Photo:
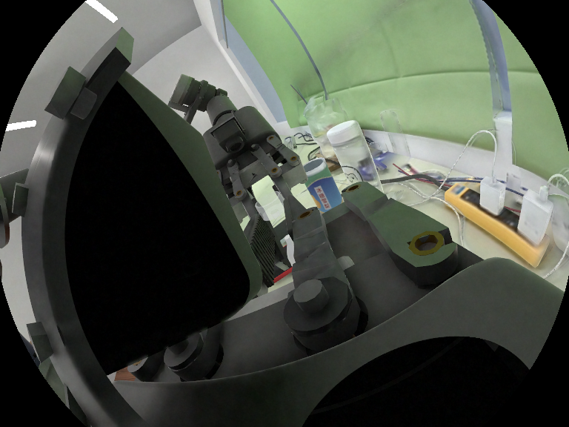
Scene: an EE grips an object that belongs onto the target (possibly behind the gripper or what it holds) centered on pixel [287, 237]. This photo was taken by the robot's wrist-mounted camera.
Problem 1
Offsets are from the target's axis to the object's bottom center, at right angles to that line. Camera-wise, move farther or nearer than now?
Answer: Nearer
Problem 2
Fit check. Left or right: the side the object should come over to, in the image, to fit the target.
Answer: Left
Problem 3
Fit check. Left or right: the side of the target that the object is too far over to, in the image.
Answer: Right
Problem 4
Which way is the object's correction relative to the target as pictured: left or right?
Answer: Left
